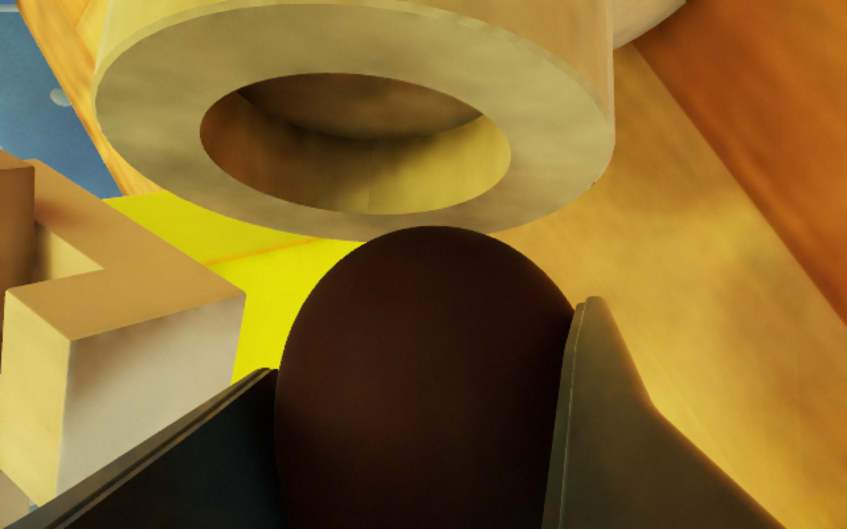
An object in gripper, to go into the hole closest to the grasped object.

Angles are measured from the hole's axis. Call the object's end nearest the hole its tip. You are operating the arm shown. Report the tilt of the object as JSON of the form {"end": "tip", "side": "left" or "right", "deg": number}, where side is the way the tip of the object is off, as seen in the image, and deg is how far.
{"end": "tip", "side": "left", "deg": 12}

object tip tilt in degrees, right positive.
-12

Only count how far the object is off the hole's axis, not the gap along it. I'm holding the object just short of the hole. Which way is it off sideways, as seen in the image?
Right.

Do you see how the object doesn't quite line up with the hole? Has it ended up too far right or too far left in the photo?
It's ended up too far right.

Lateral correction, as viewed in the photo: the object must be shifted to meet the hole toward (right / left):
Left

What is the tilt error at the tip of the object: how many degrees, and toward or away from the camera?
12° toward the camera

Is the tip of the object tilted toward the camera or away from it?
toward

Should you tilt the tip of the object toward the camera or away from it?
away

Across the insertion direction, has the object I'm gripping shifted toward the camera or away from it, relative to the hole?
It has shifted away from the camera.

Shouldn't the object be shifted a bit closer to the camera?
Yes
